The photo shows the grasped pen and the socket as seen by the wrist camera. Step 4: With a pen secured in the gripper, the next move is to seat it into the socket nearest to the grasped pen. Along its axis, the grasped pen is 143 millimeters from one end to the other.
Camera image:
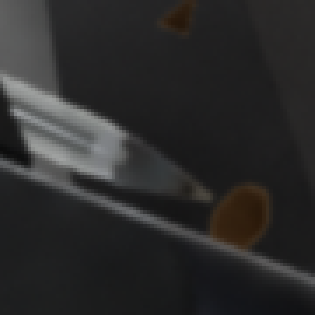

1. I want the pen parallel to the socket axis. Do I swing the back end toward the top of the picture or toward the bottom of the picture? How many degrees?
10 degrees up
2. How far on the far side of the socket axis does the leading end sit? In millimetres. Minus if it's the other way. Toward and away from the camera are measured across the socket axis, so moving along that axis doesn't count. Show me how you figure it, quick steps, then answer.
Leading end at x=210, y=197, socket at x=239, y=219
Gap along the axis ≈ 2.2 mm
Pushed straight in, it lands at x=222, y=206
Its miss has a component of 21.4 px to the far side
Scale that way ≈ 5.09 px/mm
Offset = 21.4 / 5.09 = 4.2 mm
Answer: +4.2
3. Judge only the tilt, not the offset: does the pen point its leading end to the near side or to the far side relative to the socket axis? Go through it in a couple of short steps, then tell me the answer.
If it were straight, the pen would be seen about 55° from end-on
It's seen about 62° from end-on
Its back end leans 62 - 55 = 7° to the far side, so its leading end points to the near side
Answer: Near side
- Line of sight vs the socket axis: 54 degrees
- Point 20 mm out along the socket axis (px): x=120, y=138
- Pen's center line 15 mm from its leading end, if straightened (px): x=122, y=138
